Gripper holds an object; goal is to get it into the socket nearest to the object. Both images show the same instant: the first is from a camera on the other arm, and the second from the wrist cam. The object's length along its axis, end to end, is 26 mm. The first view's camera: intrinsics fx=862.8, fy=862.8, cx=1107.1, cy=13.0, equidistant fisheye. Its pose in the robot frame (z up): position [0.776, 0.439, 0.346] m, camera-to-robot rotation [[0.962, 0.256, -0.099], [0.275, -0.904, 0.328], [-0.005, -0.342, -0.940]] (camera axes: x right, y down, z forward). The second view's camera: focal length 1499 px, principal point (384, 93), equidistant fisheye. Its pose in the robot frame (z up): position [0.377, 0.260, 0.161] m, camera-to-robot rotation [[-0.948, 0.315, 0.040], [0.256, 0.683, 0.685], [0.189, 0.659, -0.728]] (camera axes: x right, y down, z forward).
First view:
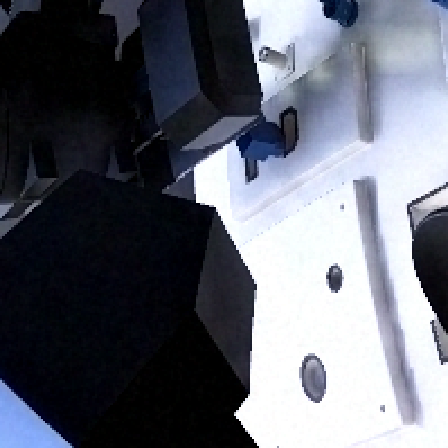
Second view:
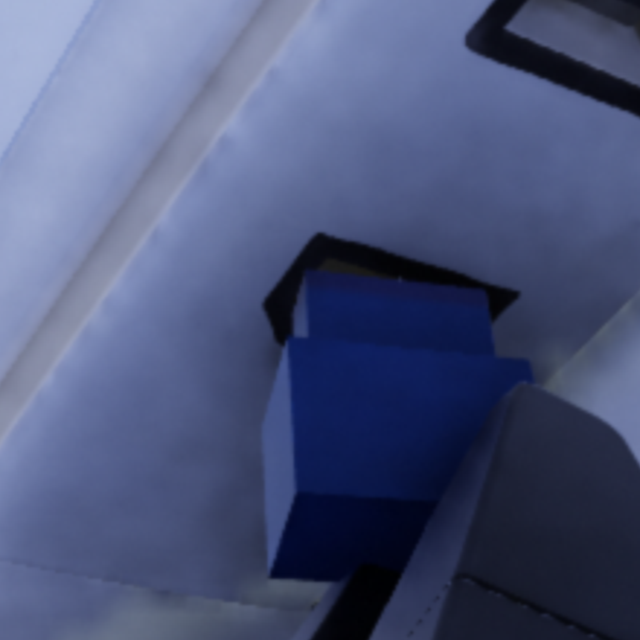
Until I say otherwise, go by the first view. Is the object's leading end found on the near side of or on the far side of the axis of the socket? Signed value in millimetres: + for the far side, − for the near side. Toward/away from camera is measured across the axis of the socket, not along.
2.3

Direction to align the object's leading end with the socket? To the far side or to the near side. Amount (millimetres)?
near side, 2.3 mm
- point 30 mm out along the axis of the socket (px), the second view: (447, 580)
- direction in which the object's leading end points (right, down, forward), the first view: [-0.06, 0.24, 0.97]
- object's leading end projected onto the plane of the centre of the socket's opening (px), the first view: (284, 140)
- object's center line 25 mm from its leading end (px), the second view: (410, 535)

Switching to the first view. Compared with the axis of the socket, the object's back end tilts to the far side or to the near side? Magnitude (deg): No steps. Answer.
near side, 4°

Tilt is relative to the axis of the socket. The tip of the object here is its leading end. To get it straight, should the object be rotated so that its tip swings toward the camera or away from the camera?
Toward the camera

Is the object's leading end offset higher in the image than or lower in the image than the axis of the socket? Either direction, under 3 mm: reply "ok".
lower

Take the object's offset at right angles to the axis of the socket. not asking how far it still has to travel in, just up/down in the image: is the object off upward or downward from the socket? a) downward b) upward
a
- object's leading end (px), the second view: (386, 309)

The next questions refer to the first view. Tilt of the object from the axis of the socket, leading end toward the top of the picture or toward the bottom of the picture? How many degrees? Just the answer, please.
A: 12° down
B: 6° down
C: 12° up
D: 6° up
D

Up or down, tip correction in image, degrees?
Down 6°
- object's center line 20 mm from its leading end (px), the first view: (248, 132)
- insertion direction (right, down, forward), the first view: [0.01, 0.34, 0.94]
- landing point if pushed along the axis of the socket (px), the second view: (377, 272)
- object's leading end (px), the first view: (277, 138)
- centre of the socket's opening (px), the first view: (289, 130)
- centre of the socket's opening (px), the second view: (381, 313)

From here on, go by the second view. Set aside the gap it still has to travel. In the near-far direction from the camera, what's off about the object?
It's too near the camera.
